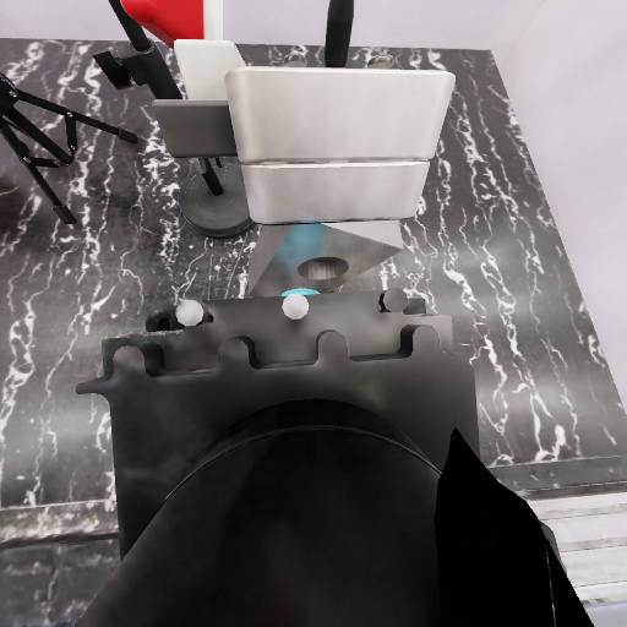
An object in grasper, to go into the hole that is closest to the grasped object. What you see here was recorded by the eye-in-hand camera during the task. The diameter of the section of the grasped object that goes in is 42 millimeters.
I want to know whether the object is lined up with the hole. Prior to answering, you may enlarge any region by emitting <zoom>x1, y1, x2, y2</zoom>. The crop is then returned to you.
<zoom>230, 170, 420, 360</zoom>
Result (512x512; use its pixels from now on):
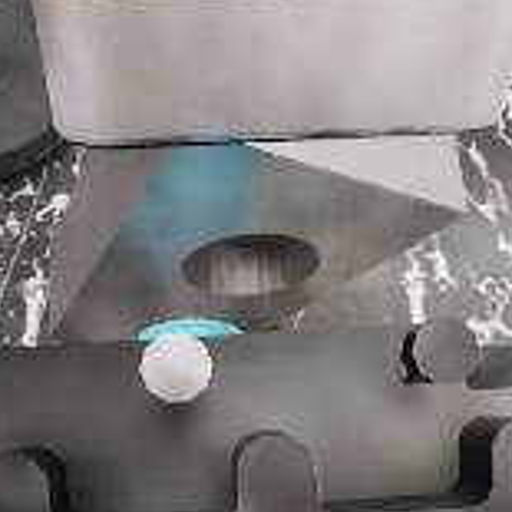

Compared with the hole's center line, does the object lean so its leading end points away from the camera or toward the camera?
away
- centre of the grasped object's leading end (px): [189, 340]
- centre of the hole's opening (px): [250, 268]
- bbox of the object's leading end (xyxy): [134, 314, 245, 362]
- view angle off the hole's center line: 65 deg
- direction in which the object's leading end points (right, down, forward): [-0.07, -0.94, 0.35]
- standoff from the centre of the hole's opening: 21.4 mm
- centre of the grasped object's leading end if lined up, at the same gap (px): [255, 333]
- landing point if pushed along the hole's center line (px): [186, 276]
